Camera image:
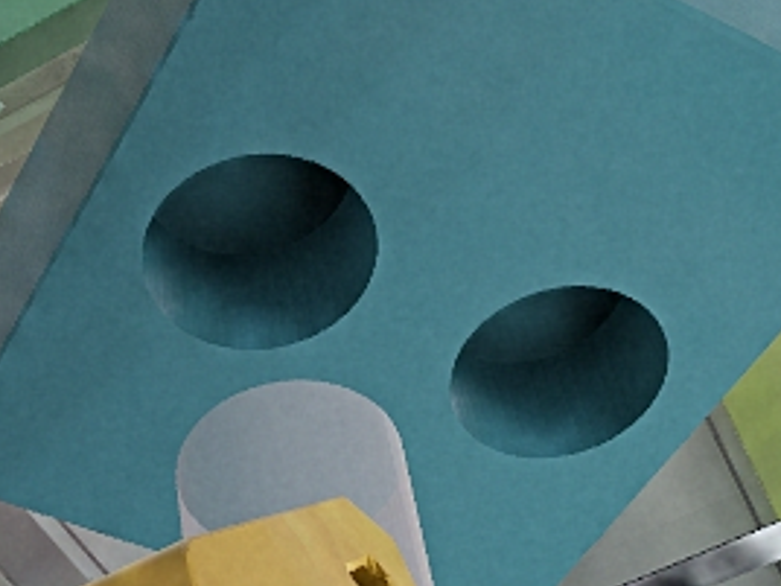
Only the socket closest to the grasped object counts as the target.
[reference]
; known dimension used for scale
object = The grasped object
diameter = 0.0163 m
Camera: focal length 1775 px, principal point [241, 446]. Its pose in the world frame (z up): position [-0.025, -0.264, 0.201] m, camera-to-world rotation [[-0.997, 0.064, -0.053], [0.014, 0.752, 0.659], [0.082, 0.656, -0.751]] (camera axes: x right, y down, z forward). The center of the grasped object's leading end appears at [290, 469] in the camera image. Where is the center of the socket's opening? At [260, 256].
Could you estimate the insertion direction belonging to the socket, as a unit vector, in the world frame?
[0.00, 0.00, -1.00]
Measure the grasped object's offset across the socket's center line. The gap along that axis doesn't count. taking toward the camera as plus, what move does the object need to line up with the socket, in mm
-4.4 mm
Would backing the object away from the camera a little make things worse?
No
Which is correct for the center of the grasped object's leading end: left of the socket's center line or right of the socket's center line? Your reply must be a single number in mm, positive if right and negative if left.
-0.2
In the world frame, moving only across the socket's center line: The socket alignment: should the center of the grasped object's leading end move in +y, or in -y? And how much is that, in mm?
+y, 4.3 mm
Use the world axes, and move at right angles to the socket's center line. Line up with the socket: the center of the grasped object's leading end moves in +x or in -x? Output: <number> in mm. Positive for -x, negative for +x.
0.7
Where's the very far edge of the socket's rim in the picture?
[274, 348]
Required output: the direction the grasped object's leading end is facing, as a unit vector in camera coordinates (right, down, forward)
[-0.09, -0.65, 0.75]
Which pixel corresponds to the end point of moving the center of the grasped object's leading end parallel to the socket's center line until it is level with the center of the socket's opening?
[251, 214]
